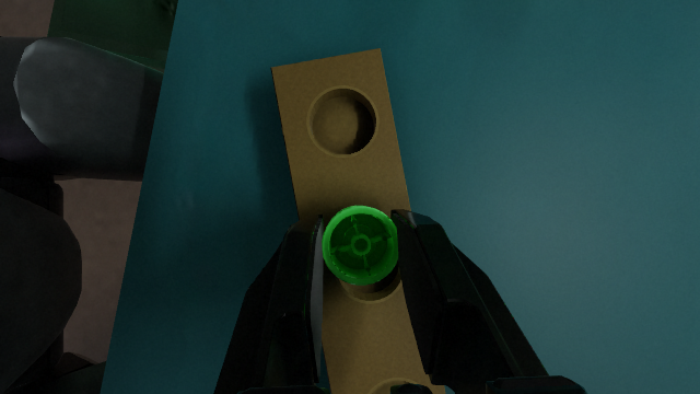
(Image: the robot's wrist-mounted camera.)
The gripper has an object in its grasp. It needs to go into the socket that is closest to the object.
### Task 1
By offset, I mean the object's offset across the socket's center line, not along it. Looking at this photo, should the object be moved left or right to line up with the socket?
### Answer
It should be moved right.
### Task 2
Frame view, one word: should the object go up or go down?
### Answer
down
